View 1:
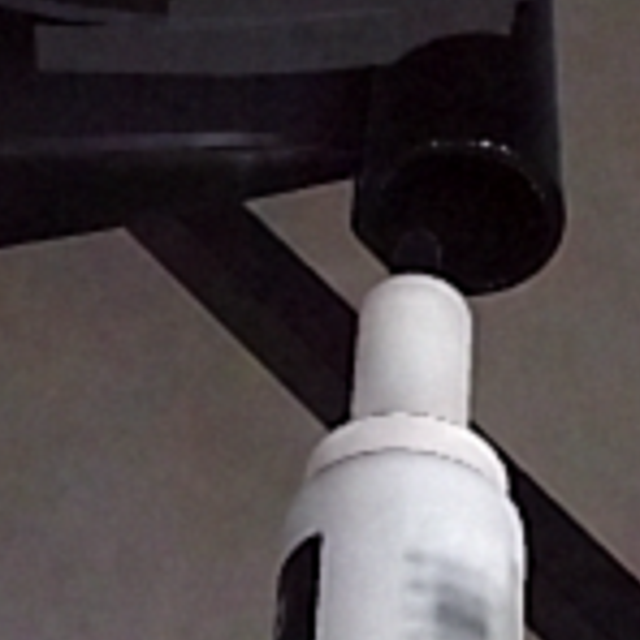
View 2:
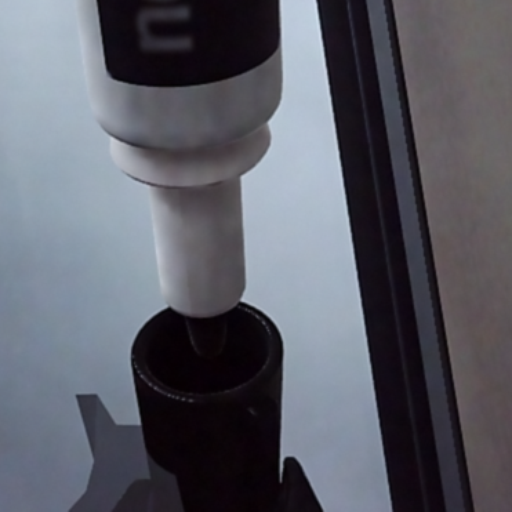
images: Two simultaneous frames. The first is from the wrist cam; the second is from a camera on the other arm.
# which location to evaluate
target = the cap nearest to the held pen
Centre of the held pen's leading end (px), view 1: x=418, y=235
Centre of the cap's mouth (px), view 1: x=461, y=222
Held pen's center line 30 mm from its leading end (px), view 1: x=402, y=571
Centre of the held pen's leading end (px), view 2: x=209, y=354
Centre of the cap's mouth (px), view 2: x=207, y=345
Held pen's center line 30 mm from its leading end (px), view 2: x=183, y=61
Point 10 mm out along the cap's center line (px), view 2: x=202, y=261
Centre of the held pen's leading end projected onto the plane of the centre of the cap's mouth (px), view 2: x=210, y=367
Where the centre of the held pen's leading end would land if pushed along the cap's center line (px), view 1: x=419, y=218

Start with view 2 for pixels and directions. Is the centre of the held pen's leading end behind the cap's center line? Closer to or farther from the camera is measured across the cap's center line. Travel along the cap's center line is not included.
No

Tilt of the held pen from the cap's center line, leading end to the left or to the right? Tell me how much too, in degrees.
Right, 1°

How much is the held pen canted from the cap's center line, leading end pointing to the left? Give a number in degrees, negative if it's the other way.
-1

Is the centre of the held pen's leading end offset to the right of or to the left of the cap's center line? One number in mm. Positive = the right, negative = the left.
0.2
